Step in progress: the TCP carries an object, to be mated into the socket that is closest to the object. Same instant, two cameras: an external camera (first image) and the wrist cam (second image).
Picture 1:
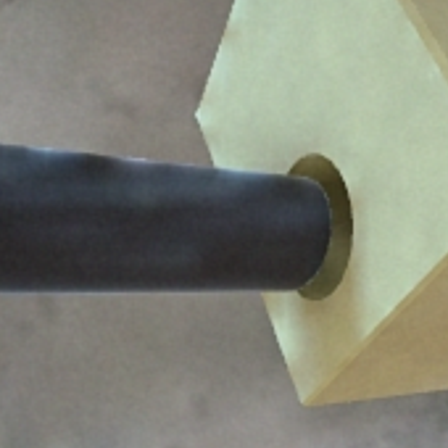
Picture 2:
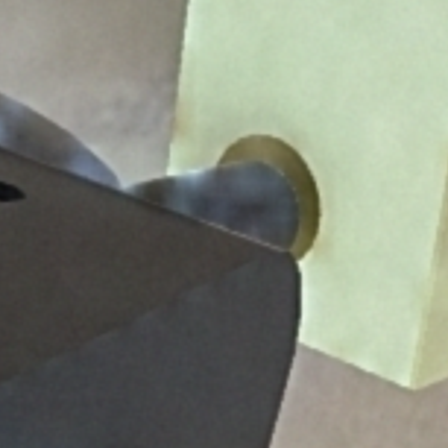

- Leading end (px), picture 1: [299, 235]
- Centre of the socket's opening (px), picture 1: [310, 228]
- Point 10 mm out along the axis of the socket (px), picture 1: [218, 238]
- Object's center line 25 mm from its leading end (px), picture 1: [68, 224]
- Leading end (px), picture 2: [256, 212]
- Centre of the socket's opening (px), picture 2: [264, 202]
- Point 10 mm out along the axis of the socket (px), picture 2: [206, 219]
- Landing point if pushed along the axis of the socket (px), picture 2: [264, 209]
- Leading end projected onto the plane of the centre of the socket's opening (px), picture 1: [313, 233]
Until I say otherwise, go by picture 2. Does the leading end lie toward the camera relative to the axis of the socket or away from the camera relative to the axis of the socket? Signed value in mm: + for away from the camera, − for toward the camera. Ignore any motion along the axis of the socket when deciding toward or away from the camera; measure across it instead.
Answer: +0.3
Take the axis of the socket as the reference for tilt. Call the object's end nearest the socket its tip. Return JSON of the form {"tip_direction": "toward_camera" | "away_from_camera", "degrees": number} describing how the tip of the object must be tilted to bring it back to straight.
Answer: {"tip_direction": "toward_camera", "degrees": 9}
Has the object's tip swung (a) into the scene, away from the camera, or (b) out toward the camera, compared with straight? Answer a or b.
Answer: a
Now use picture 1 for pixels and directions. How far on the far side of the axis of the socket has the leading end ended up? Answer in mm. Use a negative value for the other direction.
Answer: -0.5
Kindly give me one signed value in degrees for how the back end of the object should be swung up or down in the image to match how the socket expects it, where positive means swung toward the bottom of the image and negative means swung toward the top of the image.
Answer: +8°
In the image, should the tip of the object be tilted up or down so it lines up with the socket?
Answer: up
